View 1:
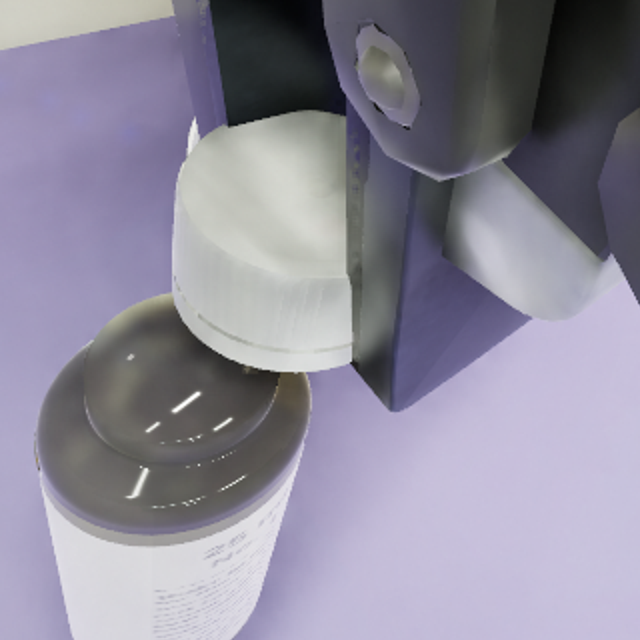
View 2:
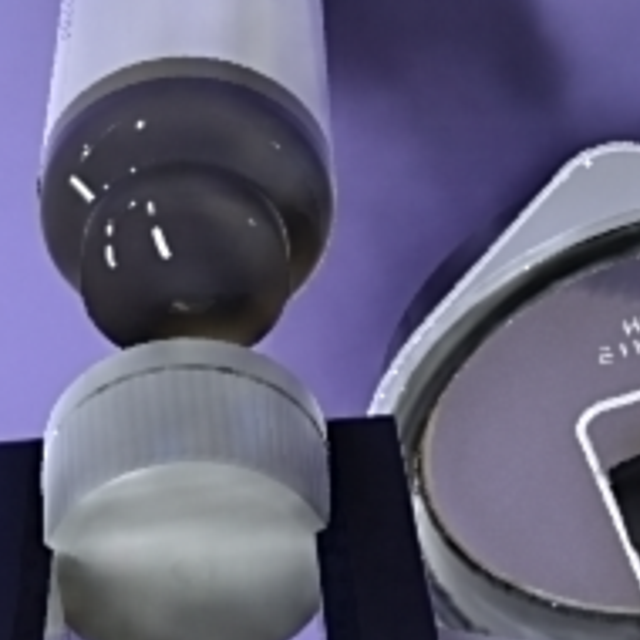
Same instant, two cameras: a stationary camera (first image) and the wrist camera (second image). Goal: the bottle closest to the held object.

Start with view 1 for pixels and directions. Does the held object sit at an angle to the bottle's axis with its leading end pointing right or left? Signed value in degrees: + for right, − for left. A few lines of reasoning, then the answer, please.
Leading end at [301, 279]
10 mm back along its center line: [314, 210]
If it were straight, that would be at [316, 213]
The difference has a component of 2.1 px left
At about 12.05 px/mm, that's 2.1 / 12.05 = 0.2 mm
Its rear end leans asin(0.2 / 10) = 1° that way, so its leading end points right
Answer: 1
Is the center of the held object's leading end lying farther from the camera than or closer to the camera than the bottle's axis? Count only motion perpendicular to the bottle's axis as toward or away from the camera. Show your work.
View 1: leading end at [301, 279], bottle at [189, 359]
View 2: leading end at [185, 445], bottle at [184, 286]
Let g be the gap along the axis, d the offset away from view 1's camera, and s the offset to the right in view 1
s ≈ 8.6 mm
In view 1 it looks 7.3 mm out along the axis: 0.52 g + 0.85 d - 0.08 s = 7.3
In view 2 it looks 0.4 mm across the axis (right is positive): 0.87 d - 0.49 s = 0.4
Solving: g = 6.7 mm, d = 5.3 mm
Answer: Farther
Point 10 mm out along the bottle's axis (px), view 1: [193, 298]
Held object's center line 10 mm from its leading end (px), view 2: [188, 538]
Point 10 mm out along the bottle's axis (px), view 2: [182, 370]
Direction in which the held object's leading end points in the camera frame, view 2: [-0.04, -0.54, 0.84]
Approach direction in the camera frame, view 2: [-0.01, -0.54, 0.84]
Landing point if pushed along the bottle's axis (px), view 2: [186, 386]
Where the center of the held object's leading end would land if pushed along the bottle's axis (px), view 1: [292, 319]
